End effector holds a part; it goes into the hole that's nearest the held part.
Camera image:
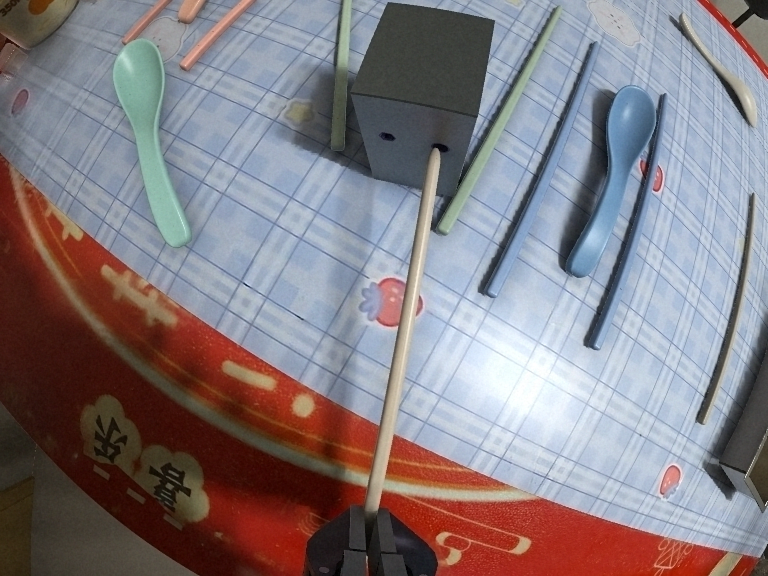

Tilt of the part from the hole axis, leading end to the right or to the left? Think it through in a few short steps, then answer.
Leading end at (435, 147)
50 mm back along its center line: (415, 271)
If it were straight, that would be at (405, 267)
The difference has a component of 11.0 px to the right
At about 2.69 px/mm, that's 11.0 / 2.69 = 4.1 mm
Its rear end leans asin(4.1 / 50) = 5° that way, so its leading end points to the left
=> left
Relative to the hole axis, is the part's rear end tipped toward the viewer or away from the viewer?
away
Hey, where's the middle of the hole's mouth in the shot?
(440, 147)
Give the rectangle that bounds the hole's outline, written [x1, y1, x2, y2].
[432, 143, 448, 152]
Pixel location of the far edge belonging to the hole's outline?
(439, 151)
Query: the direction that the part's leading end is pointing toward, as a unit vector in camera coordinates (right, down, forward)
[0.17, -0.98, -0.04]
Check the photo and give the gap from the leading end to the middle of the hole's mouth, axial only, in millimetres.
0.3
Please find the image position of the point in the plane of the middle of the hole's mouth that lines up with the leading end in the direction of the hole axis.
(436, 147)
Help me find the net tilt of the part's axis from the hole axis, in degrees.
9
